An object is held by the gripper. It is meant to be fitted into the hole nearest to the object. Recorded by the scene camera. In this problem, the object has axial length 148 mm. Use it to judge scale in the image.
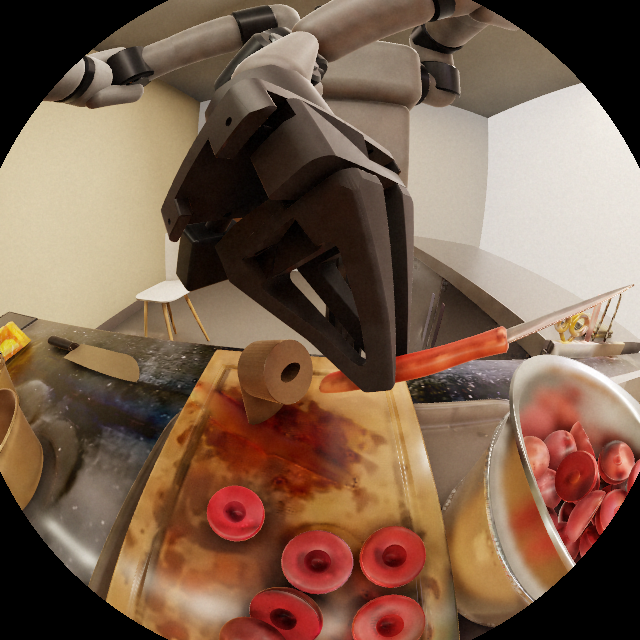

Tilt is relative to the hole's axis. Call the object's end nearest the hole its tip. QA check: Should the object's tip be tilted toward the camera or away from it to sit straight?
The tip should be tilted 7° toward the camera.
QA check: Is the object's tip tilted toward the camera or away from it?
The tip is tilted 7° away from the camera.
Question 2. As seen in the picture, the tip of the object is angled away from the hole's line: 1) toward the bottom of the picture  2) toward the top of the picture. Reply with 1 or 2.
1
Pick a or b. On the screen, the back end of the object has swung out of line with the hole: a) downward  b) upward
b
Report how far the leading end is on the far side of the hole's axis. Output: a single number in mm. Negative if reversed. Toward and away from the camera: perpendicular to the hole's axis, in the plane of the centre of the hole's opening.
2.6
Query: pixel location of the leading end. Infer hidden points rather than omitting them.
[326, 383]
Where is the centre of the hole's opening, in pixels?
[290, 372]
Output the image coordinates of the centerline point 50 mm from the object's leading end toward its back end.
[410, 366]
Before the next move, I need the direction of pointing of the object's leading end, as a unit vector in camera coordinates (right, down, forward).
[-0.68, 0.30, 0.67]
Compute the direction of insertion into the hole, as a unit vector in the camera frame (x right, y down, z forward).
[-0.76, 0.08, 0.65]
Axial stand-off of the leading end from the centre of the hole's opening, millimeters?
25.9 mm
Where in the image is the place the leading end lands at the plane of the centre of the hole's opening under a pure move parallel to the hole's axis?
[293, 379]
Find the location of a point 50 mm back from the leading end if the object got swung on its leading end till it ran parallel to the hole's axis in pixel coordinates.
[417, 390]
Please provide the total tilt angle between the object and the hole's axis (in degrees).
13 deg
